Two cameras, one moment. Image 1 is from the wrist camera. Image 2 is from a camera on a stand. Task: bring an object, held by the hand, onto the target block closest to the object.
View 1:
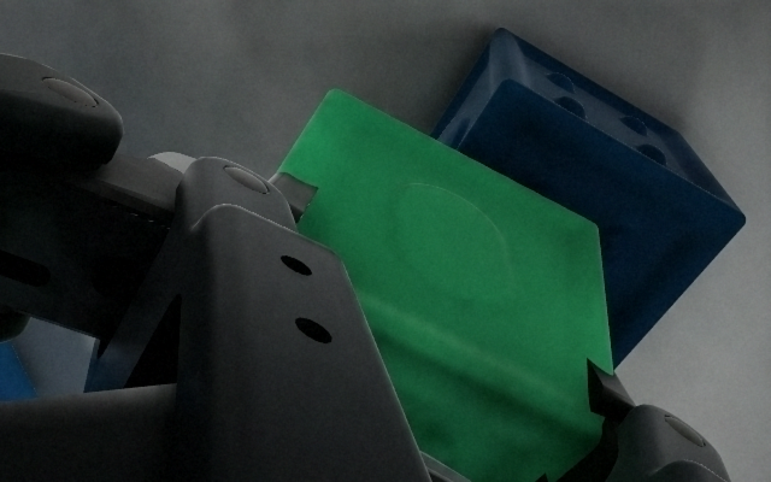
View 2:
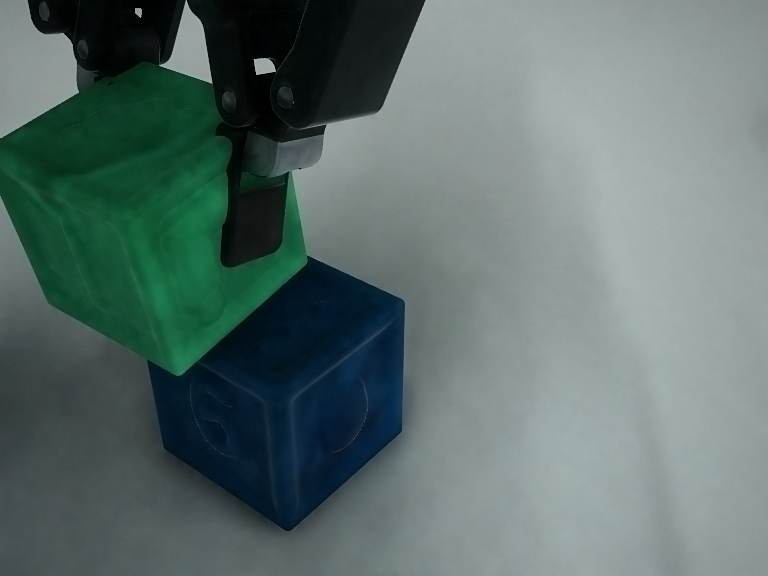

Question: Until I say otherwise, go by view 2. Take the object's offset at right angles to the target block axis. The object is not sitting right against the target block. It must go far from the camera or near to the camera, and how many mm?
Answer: Near to the camera, by 10.7 mm.

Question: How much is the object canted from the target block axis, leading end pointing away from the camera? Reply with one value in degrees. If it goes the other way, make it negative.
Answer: +5.5

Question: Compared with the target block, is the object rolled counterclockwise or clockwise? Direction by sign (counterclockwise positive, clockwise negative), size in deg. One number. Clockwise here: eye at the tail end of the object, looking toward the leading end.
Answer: +2.2

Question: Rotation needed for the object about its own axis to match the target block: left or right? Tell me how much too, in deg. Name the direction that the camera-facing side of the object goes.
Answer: left, 2.2°

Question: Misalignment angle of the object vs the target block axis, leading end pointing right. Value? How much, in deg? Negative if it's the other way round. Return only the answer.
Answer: +6.1

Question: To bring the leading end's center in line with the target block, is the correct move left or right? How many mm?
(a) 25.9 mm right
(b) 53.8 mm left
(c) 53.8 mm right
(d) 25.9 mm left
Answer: a

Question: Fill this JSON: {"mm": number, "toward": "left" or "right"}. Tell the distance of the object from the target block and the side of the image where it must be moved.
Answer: {"mm": 25.9, "toward": "right"}
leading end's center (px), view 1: (404, 259)
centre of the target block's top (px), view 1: (545, 261)
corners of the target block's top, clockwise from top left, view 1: (503, 74), (752, 221), (579, 413), (361, 297)
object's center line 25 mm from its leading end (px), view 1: (381, 342)
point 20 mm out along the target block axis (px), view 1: (554, 314)
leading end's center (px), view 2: (179, 284)
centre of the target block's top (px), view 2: (273, 306)
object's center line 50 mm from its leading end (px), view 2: (136, 138)
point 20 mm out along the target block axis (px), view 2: (269, 248)
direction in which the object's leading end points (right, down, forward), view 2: [0.07, 0.74, 0.67]
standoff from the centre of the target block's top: 3.7 mm
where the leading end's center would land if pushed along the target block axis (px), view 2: (181, 295)
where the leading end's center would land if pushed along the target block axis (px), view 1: (405, 251)

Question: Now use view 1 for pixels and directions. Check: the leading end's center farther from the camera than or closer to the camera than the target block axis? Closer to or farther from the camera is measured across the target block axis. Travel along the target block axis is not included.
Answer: closer

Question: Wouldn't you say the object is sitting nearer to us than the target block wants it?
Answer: Yes

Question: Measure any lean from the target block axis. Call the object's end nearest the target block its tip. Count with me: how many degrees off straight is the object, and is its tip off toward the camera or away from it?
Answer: 7.2 degrees, toward the camera.

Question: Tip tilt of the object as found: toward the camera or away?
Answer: As found, the tip is tilted 7.2° toward the camera.
